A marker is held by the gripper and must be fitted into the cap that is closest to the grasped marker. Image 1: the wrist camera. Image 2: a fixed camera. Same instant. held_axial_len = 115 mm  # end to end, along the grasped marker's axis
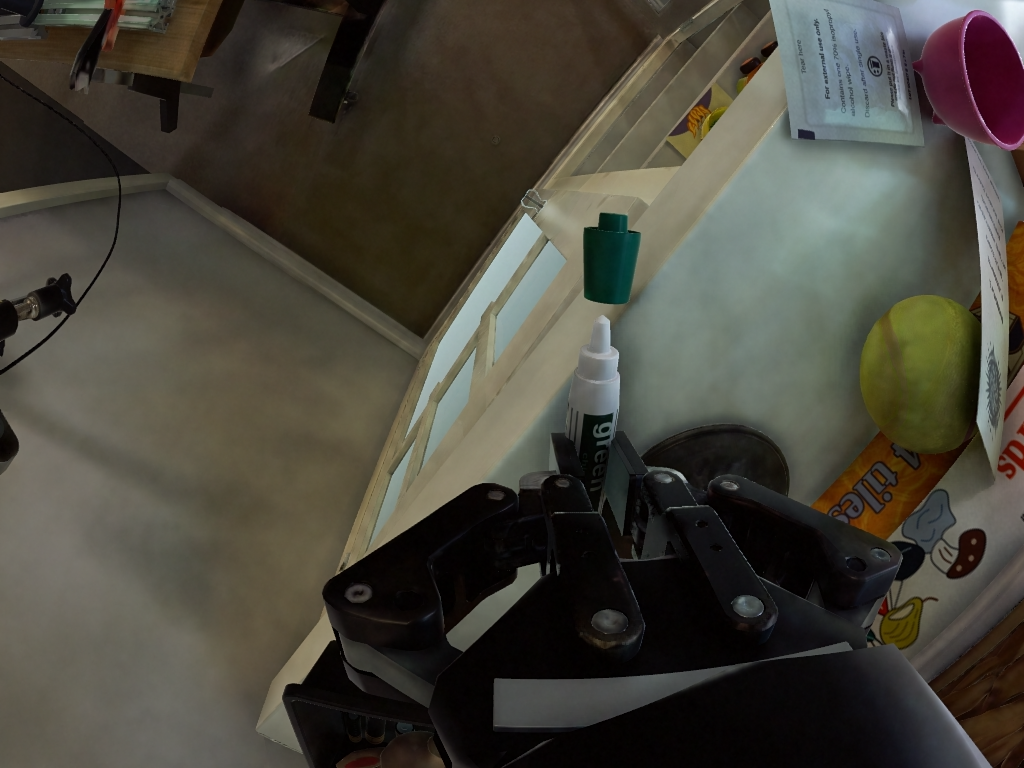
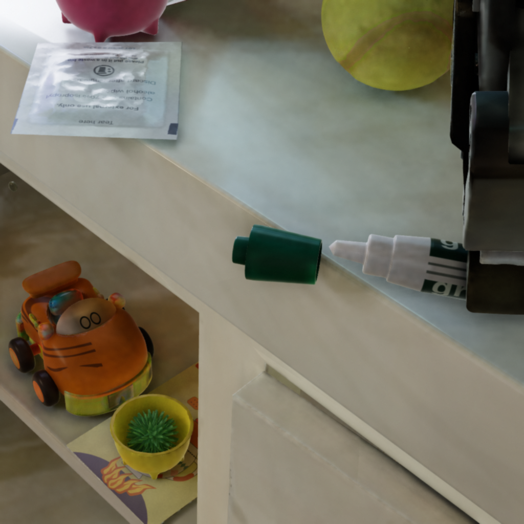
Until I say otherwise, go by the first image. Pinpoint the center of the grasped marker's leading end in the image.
(602, 314)
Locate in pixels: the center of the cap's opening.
(606, 299)
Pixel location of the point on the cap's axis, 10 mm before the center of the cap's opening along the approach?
(603, 328)
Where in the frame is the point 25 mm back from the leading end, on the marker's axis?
(595, 386)
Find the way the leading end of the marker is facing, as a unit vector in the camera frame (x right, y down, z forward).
[0.02, -0.89, -0.46]
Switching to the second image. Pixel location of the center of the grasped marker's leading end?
(328, 246)
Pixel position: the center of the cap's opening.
(318, 262)
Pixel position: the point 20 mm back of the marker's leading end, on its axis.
(390, 258)
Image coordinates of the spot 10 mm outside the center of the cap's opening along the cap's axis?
(348, 266)
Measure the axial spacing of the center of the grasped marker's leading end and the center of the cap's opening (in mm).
3
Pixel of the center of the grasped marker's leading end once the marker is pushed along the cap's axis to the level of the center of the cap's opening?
(319, 245)
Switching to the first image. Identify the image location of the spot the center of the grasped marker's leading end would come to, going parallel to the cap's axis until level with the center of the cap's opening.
(603, 305)
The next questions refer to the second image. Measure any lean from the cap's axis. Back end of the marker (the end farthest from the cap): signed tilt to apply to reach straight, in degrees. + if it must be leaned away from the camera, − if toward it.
-4°
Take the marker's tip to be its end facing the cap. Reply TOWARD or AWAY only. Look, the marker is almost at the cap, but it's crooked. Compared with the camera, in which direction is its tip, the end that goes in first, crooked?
TOWARD
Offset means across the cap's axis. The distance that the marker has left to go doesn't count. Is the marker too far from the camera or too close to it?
Too close to the camera, by 8 mm.
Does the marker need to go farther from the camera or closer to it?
Farther from the camera, by 8 mm.
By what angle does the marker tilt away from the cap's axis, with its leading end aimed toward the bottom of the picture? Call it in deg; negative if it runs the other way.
-2
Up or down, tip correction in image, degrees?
Down 2°
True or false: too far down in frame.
False
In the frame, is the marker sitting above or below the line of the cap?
Above
